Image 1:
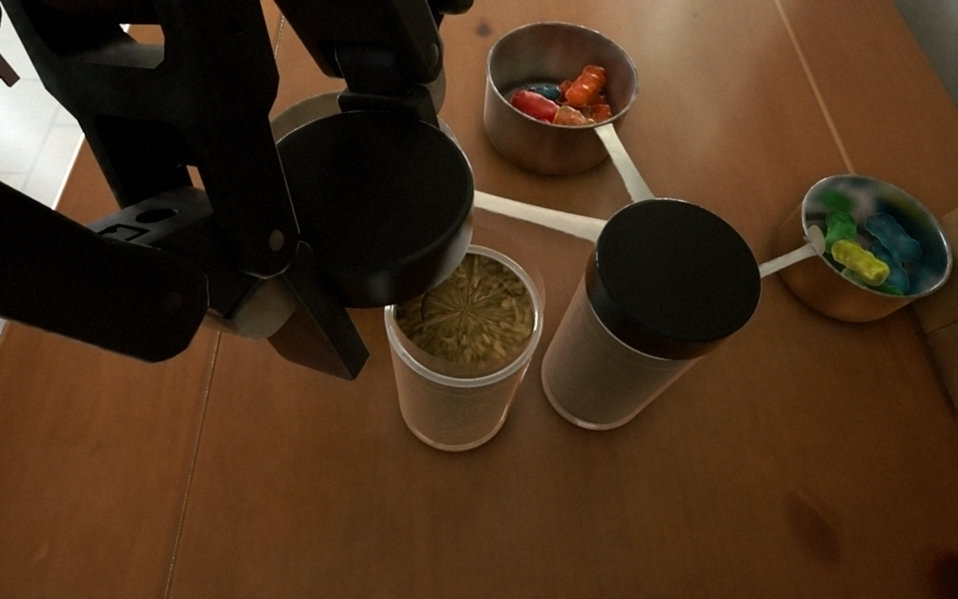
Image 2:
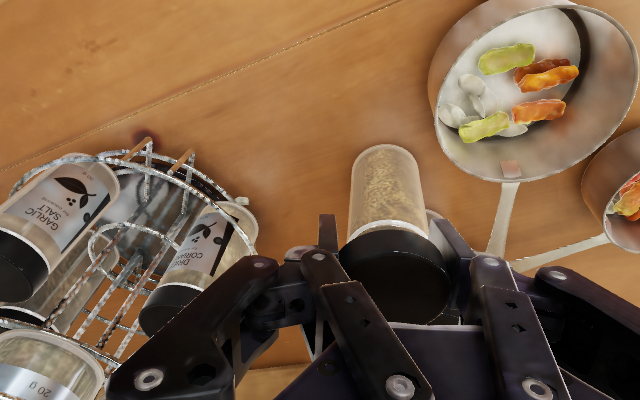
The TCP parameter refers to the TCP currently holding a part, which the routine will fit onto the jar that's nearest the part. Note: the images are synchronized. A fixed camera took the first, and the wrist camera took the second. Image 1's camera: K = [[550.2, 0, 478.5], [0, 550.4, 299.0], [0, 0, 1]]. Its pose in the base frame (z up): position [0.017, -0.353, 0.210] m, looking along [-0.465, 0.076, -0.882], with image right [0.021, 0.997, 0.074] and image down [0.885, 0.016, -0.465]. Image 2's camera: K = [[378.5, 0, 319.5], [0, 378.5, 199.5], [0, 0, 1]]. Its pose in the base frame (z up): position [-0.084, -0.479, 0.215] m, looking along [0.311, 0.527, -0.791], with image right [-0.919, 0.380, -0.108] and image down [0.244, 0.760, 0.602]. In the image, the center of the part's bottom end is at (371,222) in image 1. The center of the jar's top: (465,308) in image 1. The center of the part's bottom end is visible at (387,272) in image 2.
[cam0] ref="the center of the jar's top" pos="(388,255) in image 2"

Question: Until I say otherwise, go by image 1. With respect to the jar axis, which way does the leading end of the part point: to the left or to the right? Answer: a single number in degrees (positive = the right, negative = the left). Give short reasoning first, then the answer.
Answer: Leading end at (371,222)
10 mm back along its center line: (365,190)
If it were straight, that would be at (366,193)
The difference has a component of 0.9 px to the left
At about 4.98 px/mm, that's 0.9 / 4.98 = 0.2 mm
Its rear end leans asin(0.2 / 10) = 1° that way, so its leading end points to the right
Answer: 1

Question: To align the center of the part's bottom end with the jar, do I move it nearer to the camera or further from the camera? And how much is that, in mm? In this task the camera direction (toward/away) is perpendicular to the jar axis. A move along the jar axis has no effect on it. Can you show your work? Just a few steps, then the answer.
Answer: Image 1: leading end at (371,222), jar at (465,308)
Image 2: leading end at (387,272), jar at (388,255)
Let g be the gap along the axis, d the offset away from image 1's camera, and s the offset to the right in image 1
s ≈ -22.0 mm
In image 1 it looks 16.4 mm out along the axis: 0.45 g + 0.88 d + 0.15 s = 16.4
In image 2 it looks 6.7 mm out along the axis: 0.71 g - 0.21 d + 0.67 s = 6.7
Solving: g = 32.0 mm, d = 6.0 mm
Answer: nearer, 6.0 mm

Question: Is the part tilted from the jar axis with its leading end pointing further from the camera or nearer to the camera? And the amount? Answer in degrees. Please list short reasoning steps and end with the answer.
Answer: Leading end at (371,222)
10 mm back along its center line: (365,190)
If it were straight, that would be at (366,193)
The difference has a component of 3.2 px further from the camera
At about 3.9 px/mm, that's 3.2 / 3.9 = 0.8 mm
Its rear end leans asin(0.8 / 10) = 5° that way, so its leading end points nearer to the camera
Answer: nearer, 5 degrees
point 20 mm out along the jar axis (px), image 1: (469,270)
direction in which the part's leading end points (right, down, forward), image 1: [-0.05, 0.53, 0.84]
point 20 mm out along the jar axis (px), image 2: (390,286)
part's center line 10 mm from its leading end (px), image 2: (389,291)
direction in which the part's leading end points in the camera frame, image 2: [0.04, -0.56, 0.82]
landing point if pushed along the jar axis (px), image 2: (384,220)
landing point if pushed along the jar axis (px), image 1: (382,291)

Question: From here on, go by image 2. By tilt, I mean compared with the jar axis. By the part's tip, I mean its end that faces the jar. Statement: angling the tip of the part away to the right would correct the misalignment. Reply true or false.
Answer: true

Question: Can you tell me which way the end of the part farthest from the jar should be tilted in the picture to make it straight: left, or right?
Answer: Left
